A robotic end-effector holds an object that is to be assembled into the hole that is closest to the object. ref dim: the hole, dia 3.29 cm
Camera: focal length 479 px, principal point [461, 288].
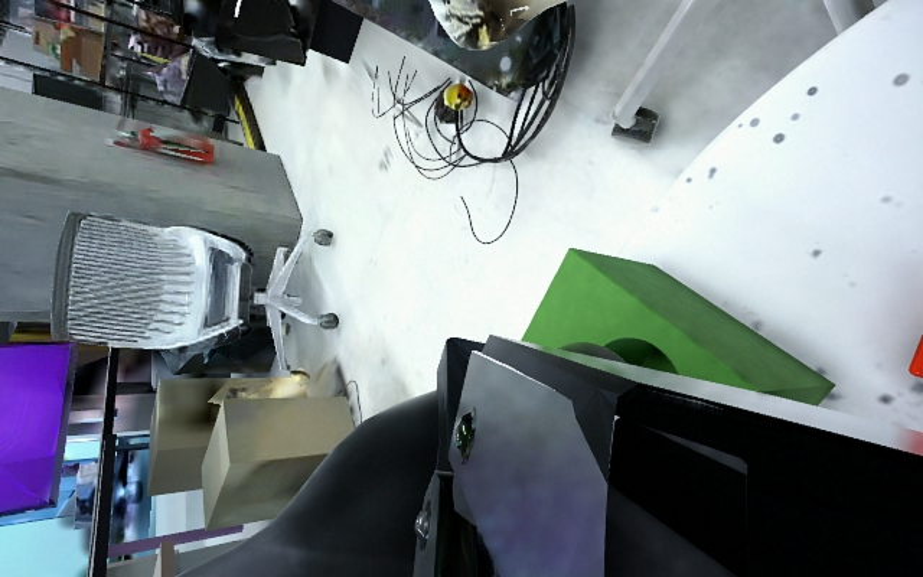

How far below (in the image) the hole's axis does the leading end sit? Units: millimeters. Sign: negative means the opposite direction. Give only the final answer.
0.6

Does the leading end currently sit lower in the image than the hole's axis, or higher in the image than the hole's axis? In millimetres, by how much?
Lower, 0.6 mm

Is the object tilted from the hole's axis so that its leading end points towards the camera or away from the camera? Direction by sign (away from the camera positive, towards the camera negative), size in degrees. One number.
9

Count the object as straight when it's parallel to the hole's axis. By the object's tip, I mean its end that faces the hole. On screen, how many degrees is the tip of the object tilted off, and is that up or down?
13°, up
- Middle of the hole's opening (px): [629, 394]
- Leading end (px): [590, 399]
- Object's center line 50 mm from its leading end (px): [464, 472]
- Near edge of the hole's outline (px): [683, 390]
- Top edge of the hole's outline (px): [621, 338]
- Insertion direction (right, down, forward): [0.80, 0.09, 0.59]
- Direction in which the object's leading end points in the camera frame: [0.67, -0.10, 0.74]
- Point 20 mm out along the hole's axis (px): [584, 398]

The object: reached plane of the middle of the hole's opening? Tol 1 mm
No
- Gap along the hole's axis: 18.2 mm
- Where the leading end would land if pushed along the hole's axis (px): [630, 396]
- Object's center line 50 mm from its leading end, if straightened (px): [431, 411]
